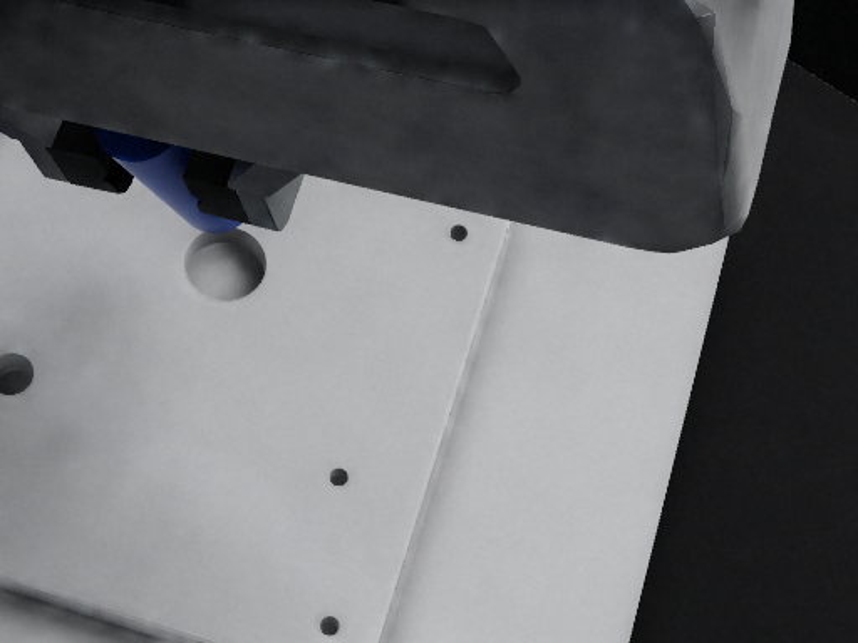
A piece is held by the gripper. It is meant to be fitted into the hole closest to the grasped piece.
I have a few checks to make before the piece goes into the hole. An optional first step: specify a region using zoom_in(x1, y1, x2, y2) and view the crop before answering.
zoom_in(30, 0, 430, 400)
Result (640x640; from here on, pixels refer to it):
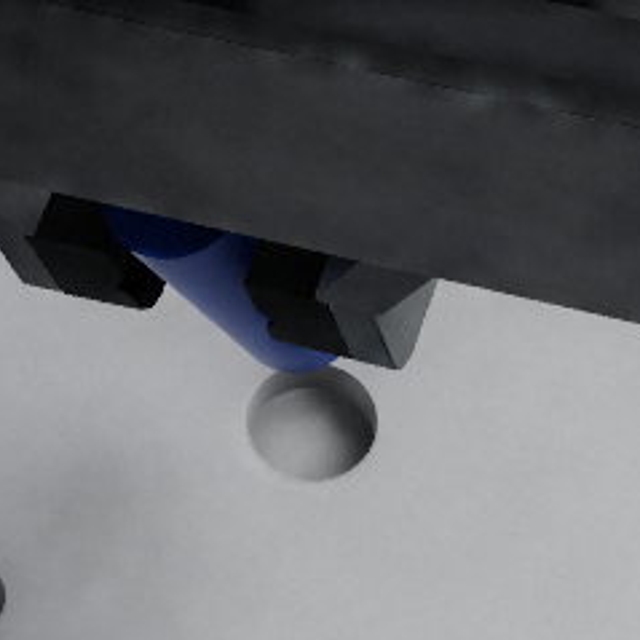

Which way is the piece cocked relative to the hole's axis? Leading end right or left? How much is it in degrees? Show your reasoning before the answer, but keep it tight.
Leading end at [300, 309]
30 mm back along its center line: [225, 236]
If it were straight, that would be at [297, 181]
The difference has a component of 72.7 px left
At about 9.21 px/mm, that's 72.7 / 9.21 = 7.9 mm
Its tail end leans asin(7.9 / 30) = 15° that way, so its leading end points right
=> right, 15°

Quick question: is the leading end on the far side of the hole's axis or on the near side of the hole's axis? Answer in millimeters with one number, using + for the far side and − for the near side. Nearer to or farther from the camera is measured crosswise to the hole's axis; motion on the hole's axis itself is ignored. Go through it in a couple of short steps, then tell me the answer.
Leading end at [300, 309], hole at [310, 421]
Gap along the axis ≈ 33.8 mm
Pushed straight in, it lands at [302, 430]
Its miss has a component of 9.2 px to the near side
Scale that way ≈ 6.85 px/mm
Offset = 9.2 / 6.85 = 1.3 mm
=> -1.3

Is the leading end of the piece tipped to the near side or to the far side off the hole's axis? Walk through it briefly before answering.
Leading end at [300, 309]
30 mm back along its center line: [225, 236]
If it were straight, that would be at [297, 181]
The difference has a component of 47.3 px to the near side
At about 7.95 px/mm, that's 47.3 / 7.95 = 5.9 mm
Its tail end leans asin(5.9 / 30) = 11° that way, so its leading end points to the far side
=> far side

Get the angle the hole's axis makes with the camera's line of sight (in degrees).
26°

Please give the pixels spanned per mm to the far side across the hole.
6.8

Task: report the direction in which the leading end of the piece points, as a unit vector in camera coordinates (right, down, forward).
[0.15, 0.19, 0.97]

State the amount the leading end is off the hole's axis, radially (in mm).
1.7 mm
